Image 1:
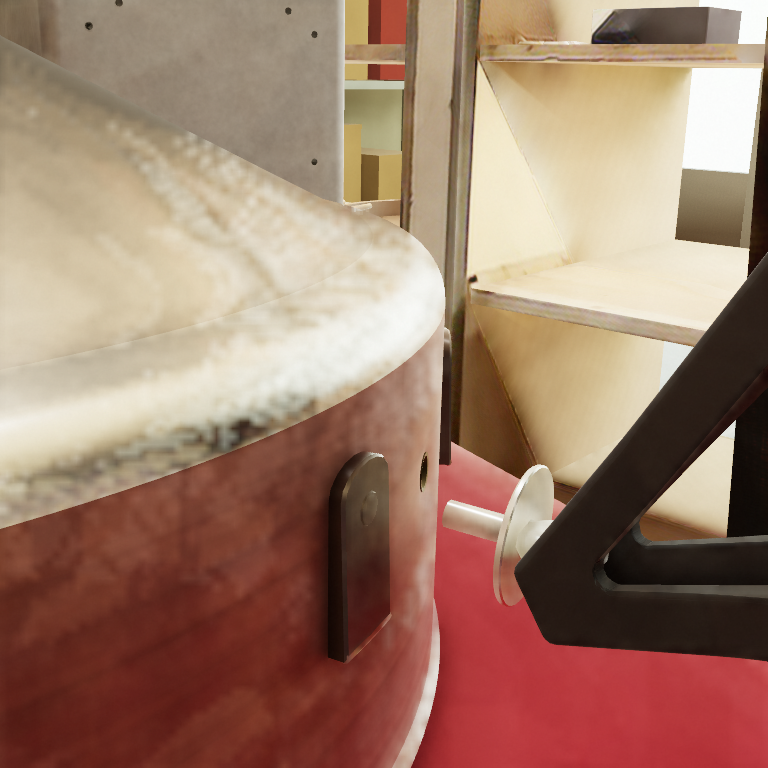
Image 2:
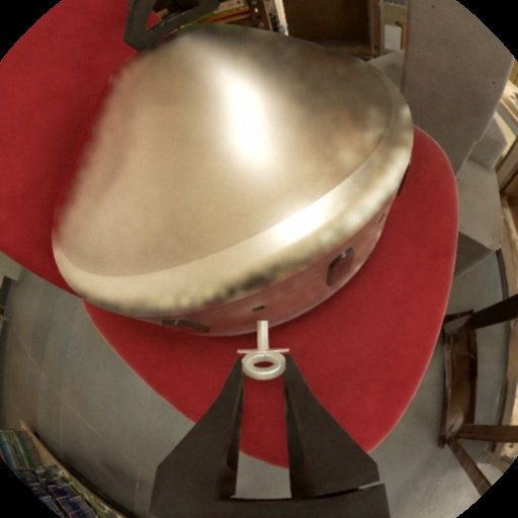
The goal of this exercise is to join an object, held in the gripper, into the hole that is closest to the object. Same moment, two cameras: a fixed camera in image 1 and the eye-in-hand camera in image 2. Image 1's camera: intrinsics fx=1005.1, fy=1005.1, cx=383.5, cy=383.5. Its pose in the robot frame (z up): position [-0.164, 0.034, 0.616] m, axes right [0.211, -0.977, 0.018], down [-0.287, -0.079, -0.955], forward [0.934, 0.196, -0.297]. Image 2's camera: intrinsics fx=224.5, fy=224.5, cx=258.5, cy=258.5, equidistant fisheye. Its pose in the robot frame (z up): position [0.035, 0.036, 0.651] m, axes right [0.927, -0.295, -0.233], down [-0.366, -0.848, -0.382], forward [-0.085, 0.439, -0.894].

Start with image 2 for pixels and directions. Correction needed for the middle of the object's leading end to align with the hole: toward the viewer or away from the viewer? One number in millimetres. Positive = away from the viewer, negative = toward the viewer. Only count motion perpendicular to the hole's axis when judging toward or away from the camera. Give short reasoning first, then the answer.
Image 2: leading end at (262, 321), hole at (258, 309)
Image 1: leading end at (448, 513), hole at (425, 472)
Let g be the gap along the axis, d the offset away from image 2's camera, and s the offset to the right in image 2
s ≈ -0.3 mm
In image 2 it looks 6.7 mm out along the axis: 0.97 g + 0.24 d = 6.7
In image 1 it looks 7.5 mm across the axis (down is positive): 0.98 d - 0.22 s = 7.5
Solving: g = 5.0 mm, d = 7.6 mm
=> -7.6
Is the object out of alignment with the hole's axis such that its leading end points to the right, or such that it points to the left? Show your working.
Leading end at (262, 321)
30 mm back along its center line: (264, 376)
If it were straight, that would be at (280, 374)
The difference has a component of 16.0 px to the left
At about 1.95 px/mm, that's 16.0 / 1.95 = 8.2 mm
Its tail end leans asin(8.2 / 30) = 16° that way, so its leading end points to the right
=> Right
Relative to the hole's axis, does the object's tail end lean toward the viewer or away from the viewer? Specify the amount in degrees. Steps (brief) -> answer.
If it were straight, the object would be seen about 79° from end-on
It's seen about 85° from end-on
Its tail end leans 85 - 79 = 6° away from the viewer, so its leading end points toward the viewer
=> Away, 6 degrees
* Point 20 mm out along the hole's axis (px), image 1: (528, 482)
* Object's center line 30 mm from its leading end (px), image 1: (597, 556)
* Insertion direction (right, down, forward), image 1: [-0.98, -0.08, 0.20]
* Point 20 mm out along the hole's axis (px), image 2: (271, 346)
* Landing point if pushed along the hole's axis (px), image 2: (259, 312)
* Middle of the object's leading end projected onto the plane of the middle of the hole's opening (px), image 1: (422, 510)
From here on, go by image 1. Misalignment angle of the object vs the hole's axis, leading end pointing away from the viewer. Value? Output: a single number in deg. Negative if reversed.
14
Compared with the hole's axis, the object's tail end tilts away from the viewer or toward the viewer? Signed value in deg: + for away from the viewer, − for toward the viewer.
-14
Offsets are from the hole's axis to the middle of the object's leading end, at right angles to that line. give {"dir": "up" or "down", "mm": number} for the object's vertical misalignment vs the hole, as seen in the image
{"dir": "down", "mm": 7.5}
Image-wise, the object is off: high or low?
Low
